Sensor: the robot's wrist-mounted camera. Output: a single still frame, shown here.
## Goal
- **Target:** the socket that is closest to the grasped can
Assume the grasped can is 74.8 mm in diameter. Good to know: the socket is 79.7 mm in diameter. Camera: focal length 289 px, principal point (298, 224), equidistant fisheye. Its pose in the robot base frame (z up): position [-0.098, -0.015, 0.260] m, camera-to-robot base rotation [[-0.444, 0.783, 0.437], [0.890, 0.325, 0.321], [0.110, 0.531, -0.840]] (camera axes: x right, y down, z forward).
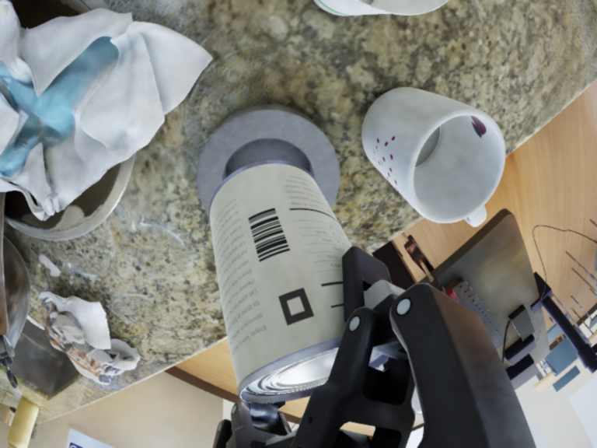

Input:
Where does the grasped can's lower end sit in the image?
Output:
(266, 209)
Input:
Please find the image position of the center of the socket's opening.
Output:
(268, 182)
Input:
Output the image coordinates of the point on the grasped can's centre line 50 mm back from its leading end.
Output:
(286, 269)
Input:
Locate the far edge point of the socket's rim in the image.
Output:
(269, 222)
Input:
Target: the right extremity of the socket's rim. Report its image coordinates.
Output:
(314, 181)
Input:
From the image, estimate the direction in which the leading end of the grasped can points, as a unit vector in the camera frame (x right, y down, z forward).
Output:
[-0.29, -0.68, 0.68]
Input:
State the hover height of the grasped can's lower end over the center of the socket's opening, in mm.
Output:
62.3 mm
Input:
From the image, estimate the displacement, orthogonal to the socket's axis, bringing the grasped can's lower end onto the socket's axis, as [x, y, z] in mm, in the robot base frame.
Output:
[7.0, 6.1, 0.0]
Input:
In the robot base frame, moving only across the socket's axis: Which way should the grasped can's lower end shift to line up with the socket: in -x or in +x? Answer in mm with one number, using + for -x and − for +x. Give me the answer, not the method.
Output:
-7.0
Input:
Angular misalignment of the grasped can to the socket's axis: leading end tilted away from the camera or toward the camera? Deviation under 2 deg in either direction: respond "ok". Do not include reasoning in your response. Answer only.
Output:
toward
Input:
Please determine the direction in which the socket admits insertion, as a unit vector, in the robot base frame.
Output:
[0.00, 0.00, -1.00]
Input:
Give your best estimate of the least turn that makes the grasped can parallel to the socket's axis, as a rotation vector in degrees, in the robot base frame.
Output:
[15, -6, 0]
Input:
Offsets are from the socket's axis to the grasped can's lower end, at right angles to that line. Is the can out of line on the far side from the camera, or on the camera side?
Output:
On the camera side, 8.9 mm.
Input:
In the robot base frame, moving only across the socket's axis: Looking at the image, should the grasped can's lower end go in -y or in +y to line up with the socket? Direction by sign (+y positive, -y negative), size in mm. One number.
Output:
6.1
